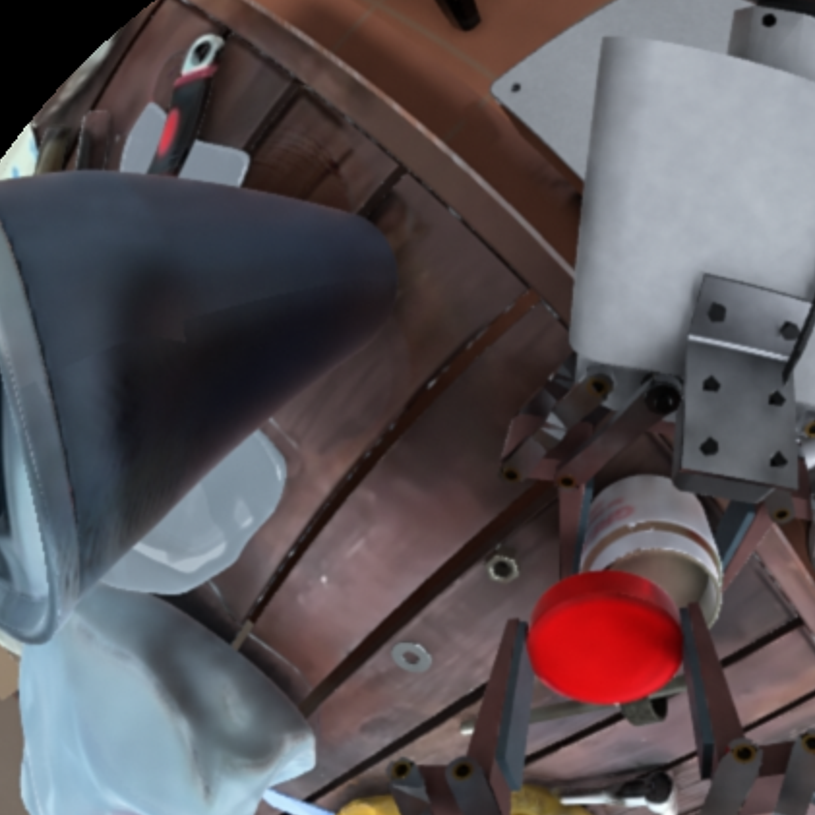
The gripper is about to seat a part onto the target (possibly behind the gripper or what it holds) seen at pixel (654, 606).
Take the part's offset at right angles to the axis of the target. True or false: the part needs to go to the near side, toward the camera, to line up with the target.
True

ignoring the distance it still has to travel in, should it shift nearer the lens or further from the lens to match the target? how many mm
nearer the lens, 5.0 mm

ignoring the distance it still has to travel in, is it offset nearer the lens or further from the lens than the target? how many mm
further from the lens, 5.0 mm

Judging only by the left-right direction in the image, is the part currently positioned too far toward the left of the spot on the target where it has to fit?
Yes

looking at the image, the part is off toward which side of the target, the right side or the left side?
the left side
